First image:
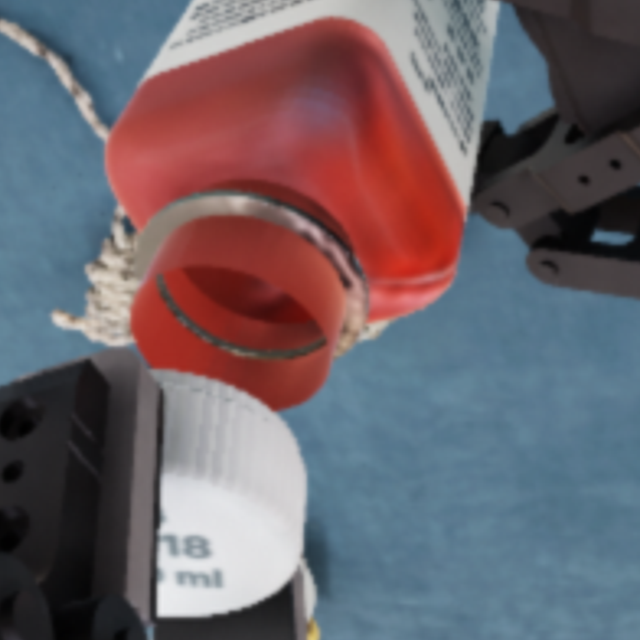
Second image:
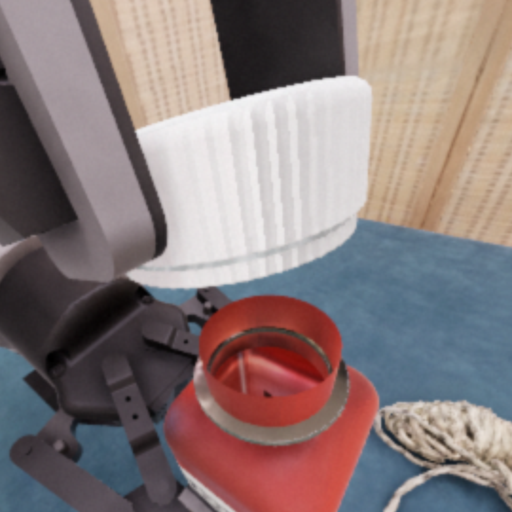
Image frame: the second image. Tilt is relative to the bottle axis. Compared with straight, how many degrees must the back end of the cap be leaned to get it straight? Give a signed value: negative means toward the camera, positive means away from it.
-10°
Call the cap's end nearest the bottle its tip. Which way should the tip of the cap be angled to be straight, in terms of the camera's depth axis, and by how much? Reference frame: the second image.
Away from the camera, 10°
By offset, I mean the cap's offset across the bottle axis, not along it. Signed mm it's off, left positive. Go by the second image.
5.9 mm
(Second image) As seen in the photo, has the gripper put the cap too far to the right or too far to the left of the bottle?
It has put it too far to the left.
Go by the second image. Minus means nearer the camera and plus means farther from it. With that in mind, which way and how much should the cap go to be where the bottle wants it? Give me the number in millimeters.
+4.0 mm
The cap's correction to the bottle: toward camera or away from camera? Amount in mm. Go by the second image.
Away from camera, 4.0 mm.
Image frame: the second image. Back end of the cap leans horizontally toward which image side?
Left
